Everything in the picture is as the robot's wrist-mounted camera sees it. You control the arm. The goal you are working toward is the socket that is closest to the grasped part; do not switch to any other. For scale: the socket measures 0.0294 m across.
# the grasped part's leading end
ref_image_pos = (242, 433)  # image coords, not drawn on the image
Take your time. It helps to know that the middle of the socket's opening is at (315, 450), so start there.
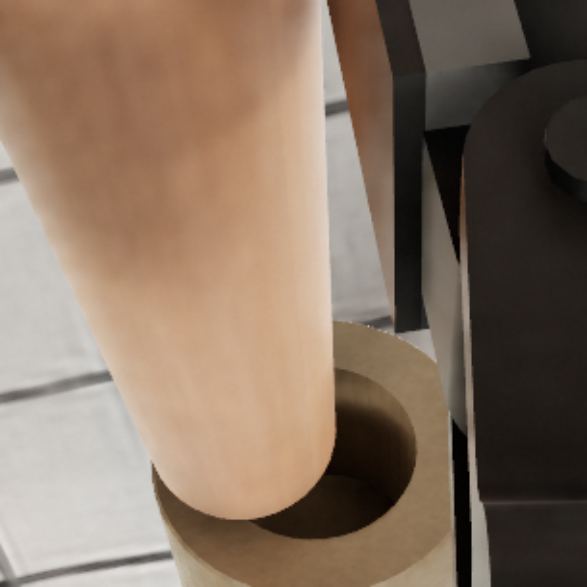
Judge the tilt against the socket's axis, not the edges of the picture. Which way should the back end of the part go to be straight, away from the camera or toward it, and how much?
Away from the camera, 15.0 degrees.
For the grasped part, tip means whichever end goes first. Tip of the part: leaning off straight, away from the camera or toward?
Away
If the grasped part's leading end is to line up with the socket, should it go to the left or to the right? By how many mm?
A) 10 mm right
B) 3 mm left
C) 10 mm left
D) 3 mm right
A
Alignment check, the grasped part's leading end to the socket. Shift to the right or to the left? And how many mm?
right, 10 mm
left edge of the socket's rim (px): (214, 464)
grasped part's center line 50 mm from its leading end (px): (209, 294)
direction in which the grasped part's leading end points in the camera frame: [-0.01, 0.28, 0.96]
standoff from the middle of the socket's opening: 5 mm
